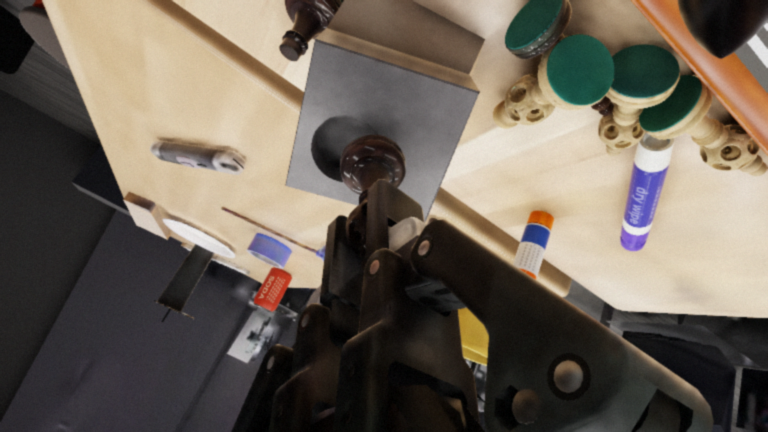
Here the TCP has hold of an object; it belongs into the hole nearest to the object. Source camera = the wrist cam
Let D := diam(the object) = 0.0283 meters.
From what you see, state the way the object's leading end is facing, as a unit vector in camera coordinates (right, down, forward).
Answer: [-0.04, -0.65, 0.76]
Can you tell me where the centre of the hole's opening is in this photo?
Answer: (346, 150)
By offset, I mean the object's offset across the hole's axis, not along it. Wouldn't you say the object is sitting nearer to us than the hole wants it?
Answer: Yes
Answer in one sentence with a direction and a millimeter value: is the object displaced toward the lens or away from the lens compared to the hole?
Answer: It is displaced 2.9 mm toward the lens.
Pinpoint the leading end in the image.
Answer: (372, 161)
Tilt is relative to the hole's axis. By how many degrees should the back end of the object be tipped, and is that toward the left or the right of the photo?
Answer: 6°, toward the left.
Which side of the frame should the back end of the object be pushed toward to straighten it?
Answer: Left
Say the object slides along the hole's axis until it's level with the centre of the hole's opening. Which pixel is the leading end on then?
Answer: (374, 150)
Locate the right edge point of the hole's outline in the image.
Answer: (382, 158)
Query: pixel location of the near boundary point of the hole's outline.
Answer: (353, 115)
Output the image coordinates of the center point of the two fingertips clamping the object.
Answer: (373, 212)
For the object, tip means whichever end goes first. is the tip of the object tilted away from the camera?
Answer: no
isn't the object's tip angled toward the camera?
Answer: yes
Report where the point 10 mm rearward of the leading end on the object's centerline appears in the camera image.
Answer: (373, 175)
